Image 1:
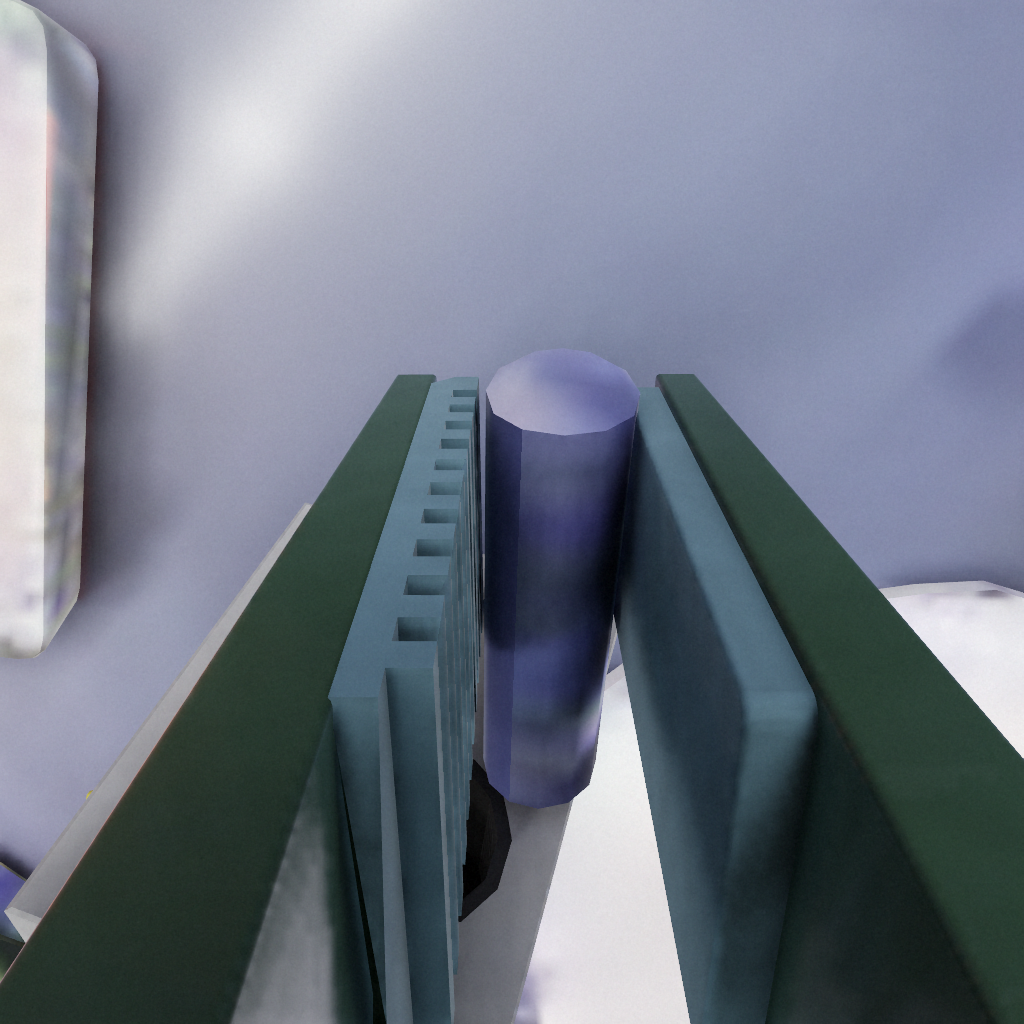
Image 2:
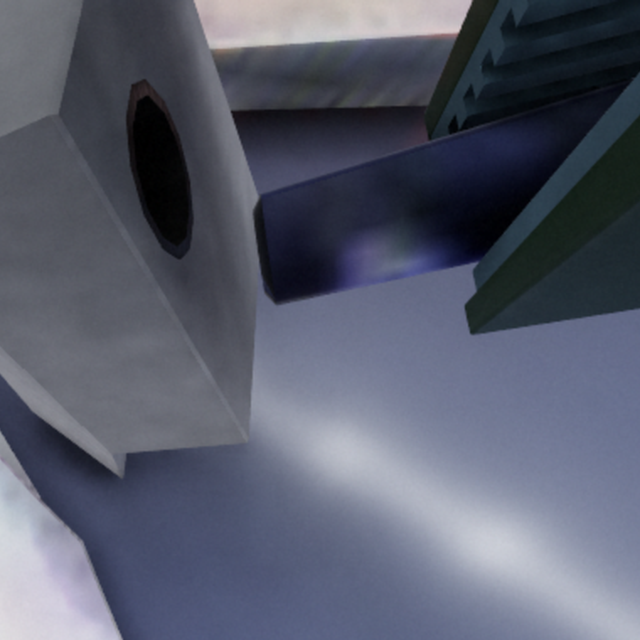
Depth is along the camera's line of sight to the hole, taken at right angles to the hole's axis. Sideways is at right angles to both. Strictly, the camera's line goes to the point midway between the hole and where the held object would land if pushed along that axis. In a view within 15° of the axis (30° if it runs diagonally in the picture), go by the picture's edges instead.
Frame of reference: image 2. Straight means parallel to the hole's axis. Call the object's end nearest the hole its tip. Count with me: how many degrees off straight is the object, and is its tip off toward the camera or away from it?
10 degrees, toward the camera.

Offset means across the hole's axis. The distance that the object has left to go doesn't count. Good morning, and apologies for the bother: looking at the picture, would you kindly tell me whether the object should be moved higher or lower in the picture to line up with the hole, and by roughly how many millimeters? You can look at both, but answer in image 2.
Higher, by 11.7 mm

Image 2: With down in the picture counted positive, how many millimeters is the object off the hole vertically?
11.7 mm
